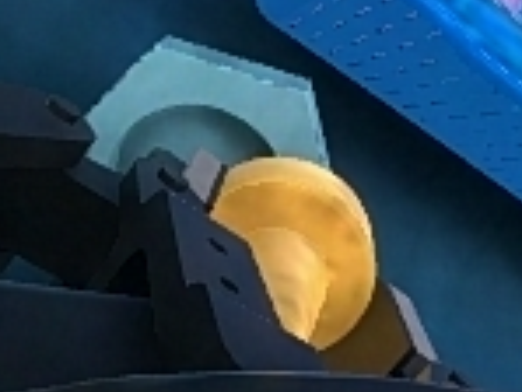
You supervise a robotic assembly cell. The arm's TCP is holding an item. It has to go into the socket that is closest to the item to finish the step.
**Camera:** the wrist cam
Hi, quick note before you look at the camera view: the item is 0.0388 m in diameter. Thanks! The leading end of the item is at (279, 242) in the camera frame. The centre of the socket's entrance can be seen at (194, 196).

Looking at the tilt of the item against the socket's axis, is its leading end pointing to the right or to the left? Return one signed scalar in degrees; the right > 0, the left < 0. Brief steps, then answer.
Leading end at (279, 242)
20 mm back along its center line: (274, 280)
If it were straight, that would be at (273, 282)
The difference has a component of 0.1 px to the right
At about 5.28 px/mm, that's 0.1 / 5.28 = 0.0 mm
Its back end leans asin(0.0 / 20) = 0° that way
So: 0

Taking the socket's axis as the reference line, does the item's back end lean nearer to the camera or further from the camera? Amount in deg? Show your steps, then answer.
Leading end at (279, 242)
20 mm back along its center line: (274, 280)
If it were straight, that would be at (273, 282)
The difference has a component of 2.2 px nearer to the camera
At about 4.75 px/mm, that's 2.2 / 4.75 = 0.5 mm
Its back end leans asin(0.5 / 20) = 1° that way, so its leading end points further from the camera
So: nearer, 1°

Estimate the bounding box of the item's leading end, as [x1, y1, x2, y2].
[190, 155, 370, 323]

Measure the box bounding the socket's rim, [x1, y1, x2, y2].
[104, 104, 287, 280]

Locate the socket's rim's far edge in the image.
(170, 276)

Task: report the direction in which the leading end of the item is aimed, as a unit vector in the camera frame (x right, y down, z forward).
[-0.03, -0.21, 0.98]

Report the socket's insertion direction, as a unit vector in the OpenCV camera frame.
[-0.02, -0.23, 0.97]

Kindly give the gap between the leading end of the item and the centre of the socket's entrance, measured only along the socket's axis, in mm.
9.7 mm

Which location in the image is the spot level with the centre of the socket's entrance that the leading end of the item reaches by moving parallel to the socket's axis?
(282, 226)
